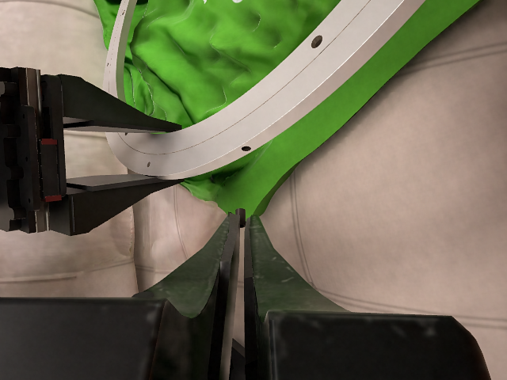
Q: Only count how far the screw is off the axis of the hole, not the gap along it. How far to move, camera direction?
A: 4.5 mm away from the camera.
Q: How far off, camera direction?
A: 4.5 mm too close to the camera.
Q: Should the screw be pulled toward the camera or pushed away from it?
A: pushed
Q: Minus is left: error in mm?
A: -3.2 mm
